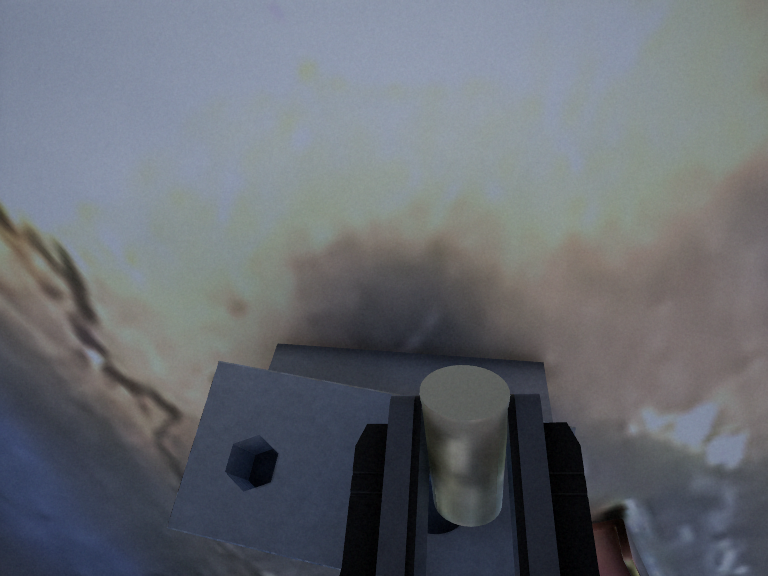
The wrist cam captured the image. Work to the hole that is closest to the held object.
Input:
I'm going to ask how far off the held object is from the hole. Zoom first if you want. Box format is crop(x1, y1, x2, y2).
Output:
crop(330, 276, 630, 576)
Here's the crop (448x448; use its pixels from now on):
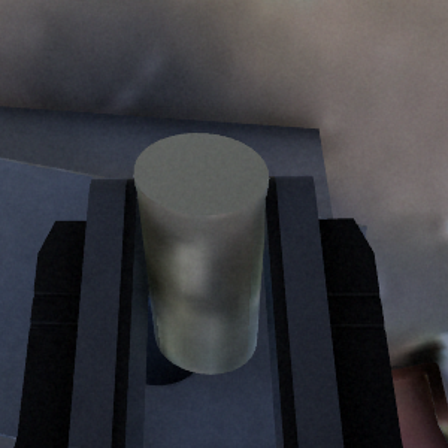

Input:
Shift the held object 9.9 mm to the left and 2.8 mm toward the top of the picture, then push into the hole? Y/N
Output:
No. Swing the held object's tail end 28° toward the bottom of the picture, pivoting on its leading end. Then make that move, and guide it straight in.

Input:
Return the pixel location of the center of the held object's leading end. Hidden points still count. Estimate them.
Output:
x=205, y=337

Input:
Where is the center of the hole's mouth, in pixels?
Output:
x=154, y=337

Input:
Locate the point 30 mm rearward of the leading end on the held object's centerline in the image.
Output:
x=202, y=215

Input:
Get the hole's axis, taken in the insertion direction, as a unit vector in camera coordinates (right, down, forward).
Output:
[0.12, 0.38, 0.92]

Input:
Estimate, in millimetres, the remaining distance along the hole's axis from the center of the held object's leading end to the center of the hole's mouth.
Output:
Unclear from nearly end-on: roughly 31 to 52 mm. A side view would settle it.

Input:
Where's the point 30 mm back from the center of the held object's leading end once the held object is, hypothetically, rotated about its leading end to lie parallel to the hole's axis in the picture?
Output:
x=203, y=318

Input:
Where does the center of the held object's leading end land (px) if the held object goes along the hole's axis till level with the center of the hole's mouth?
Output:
x=206, y=352

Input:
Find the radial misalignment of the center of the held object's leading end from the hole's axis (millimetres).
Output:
10.3 mm
